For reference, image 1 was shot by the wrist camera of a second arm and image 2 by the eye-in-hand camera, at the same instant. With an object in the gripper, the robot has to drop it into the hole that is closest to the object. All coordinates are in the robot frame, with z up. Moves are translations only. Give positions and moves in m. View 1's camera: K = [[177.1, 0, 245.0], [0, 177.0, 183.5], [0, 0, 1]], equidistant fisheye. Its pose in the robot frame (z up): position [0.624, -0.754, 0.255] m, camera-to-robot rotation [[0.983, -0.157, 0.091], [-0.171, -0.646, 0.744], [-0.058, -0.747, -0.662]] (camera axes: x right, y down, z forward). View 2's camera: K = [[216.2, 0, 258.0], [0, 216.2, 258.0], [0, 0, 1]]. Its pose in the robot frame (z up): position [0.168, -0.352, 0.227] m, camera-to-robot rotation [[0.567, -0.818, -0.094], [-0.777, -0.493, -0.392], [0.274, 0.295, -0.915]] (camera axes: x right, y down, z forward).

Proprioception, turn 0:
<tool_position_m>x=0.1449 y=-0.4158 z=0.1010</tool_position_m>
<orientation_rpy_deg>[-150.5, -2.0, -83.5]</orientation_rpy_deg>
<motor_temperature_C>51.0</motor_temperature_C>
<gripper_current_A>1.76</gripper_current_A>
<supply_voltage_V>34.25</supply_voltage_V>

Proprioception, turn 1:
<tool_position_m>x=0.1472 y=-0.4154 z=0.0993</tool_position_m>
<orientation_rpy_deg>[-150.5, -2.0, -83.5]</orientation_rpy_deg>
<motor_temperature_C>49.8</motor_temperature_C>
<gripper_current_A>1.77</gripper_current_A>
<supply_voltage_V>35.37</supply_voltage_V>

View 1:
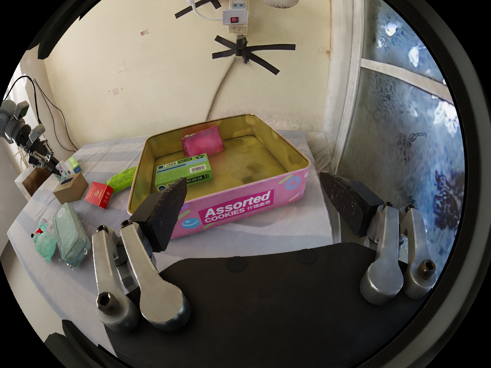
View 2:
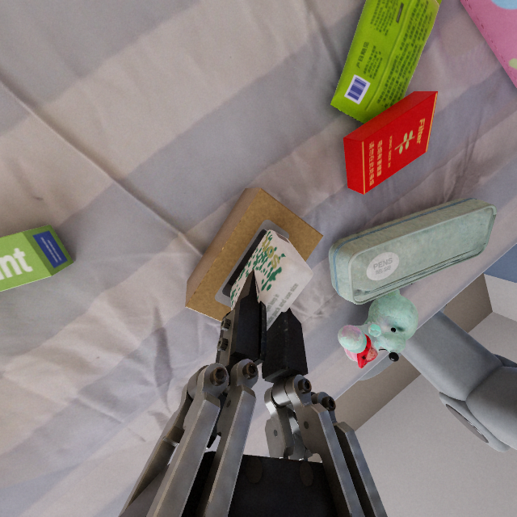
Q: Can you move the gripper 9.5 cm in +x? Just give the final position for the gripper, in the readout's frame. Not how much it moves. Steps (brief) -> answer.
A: Now at x=0.1472 y=-0.4154 z=0.0993
Move by x=0.0950 y=0.0000 z=0.0000
x: 0.1472 + 0.0950 = 0.2422
y: -0.4154 + 0.0000 = -0.4154
z: 0.0993 + 0.0000 = 0.0993
So: x=0.2422 y=-0.4154 z=0.0993
